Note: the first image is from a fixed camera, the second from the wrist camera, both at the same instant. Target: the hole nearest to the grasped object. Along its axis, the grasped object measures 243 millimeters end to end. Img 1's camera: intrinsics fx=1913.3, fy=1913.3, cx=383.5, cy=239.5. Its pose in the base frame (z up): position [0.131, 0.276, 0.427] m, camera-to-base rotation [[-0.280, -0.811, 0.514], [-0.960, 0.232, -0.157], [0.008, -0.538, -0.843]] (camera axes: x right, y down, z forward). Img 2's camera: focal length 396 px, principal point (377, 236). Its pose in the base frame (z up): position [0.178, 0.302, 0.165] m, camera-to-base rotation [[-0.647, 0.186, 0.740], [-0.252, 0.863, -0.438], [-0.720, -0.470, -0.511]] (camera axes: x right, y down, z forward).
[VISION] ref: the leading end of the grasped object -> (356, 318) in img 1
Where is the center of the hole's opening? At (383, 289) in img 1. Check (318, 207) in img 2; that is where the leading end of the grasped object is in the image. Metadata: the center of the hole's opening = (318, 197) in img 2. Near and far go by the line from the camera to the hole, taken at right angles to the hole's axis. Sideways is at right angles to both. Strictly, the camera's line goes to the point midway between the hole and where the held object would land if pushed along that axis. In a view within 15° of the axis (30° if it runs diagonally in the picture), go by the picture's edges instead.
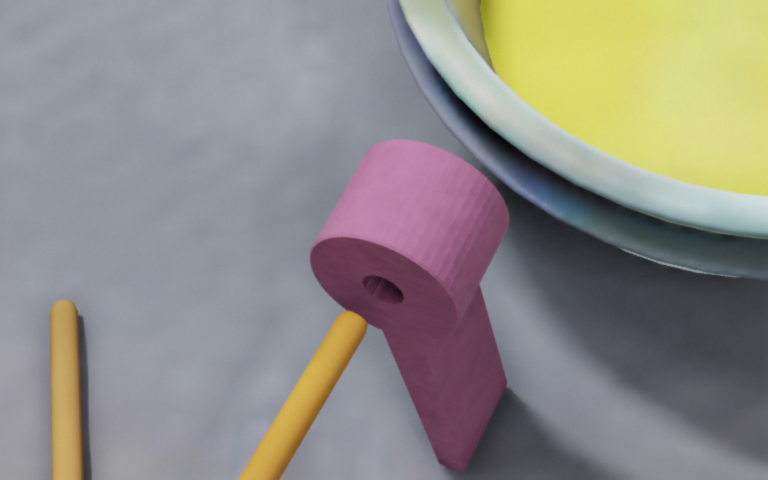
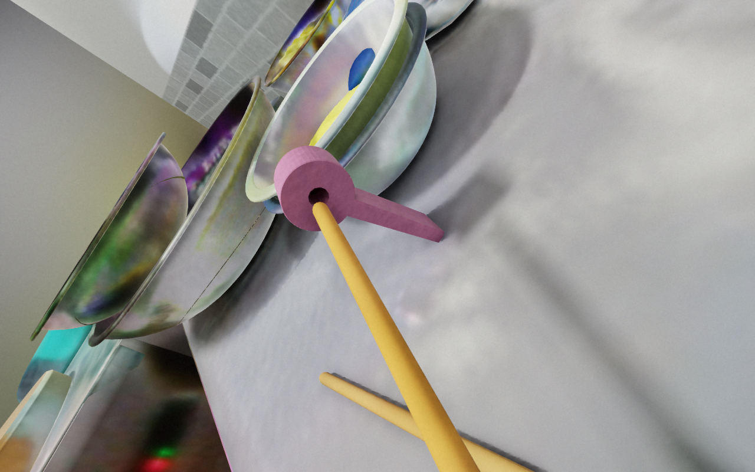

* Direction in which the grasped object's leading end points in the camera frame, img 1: [0.49, -0.80, 0.34]
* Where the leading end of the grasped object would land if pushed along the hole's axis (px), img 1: (374, 284)
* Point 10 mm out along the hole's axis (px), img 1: (361, 329)
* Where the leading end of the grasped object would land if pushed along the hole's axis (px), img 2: (315, 200)
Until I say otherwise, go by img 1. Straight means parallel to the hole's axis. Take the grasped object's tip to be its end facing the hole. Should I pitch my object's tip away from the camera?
Yes.
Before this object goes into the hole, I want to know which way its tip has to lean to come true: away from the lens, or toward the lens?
Away from the lens
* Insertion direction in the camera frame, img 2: [-0.32, -0.43, 0.85]
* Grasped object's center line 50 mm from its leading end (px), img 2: (360, 286)
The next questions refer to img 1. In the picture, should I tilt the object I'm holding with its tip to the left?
Yes
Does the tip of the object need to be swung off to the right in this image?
No.
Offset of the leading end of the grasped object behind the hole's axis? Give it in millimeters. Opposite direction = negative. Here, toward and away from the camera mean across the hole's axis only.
-0.1
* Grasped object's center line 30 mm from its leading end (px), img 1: (277, 447)
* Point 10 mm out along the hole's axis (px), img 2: (323, 205)
